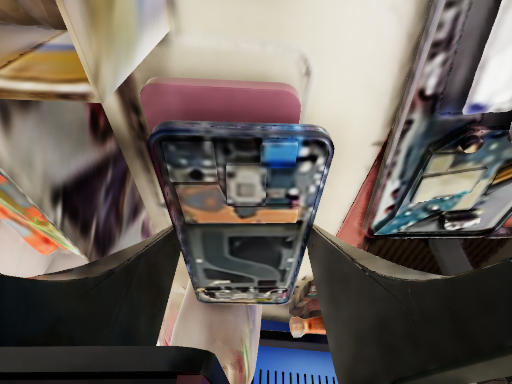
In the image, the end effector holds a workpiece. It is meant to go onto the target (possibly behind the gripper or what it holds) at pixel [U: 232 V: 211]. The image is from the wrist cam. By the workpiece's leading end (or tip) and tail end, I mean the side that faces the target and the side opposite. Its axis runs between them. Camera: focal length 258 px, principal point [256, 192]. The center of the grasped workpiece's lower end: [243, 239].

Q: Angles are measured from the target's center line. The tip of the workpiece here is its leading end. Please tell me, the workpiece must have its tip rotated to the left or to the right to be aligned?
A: To the right.

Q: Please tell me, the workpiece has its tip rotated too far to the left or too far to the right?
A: Too far to the left.

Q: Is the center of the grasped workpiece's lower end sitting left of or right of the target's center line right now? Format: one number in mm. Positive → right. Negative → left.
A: 9.3

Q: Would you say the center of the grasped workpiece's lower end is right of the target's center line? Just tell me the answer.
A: yes

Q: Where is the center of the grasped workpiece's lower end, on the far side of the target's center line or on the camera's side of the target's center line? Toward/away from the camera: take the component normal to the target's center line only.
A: far side

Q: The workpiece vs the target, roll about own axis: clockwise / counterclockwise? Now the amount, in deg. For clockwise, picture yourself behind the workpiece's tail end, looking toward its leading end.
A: 0 degrees

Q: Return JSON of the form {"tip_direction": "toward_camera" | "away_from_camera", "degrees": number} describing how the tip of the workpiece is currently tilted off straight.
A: {"tip_direction": "away_from_camera", "degrees": 3}

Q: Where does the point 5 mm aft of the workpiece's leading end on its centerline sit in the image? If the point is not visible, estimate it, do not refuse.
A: [243, 246]

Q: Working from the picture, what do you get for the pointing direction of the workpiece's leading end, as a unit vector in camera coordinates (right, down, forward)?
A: [-0.02, -0.70, 0.71]

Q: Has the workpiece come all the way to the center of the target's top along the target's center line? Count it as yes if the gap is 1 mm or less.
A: no

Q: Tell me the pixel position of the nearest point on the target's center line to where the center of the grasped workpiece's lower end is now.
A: [229, 231]

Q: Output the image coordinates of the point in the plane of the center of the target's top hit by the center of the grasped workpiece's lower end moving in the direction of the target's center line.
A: [245, 219]

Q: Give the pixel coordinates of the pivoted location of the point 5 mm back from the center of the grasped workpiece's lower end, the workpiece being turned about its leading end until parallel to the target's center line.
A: [243, 246]
